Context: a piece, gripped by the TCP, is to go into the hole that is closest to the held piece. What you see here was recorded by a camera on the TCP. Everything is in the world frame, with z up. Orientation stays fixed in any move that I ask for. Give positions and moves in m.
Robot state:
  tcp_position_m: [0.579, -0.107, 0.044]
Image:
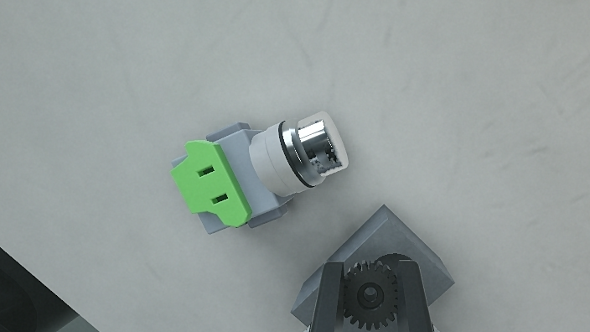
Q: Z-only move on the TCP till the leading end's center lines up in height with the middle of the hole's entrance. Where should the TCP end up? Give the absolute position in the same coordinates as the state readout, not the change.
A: [0.579, -0.107, 0.032]
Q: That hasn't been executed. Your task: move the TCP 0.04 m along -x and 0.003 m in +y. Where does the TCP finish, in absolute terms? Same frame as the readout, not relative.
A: [0.539, -0.104, 0.044]
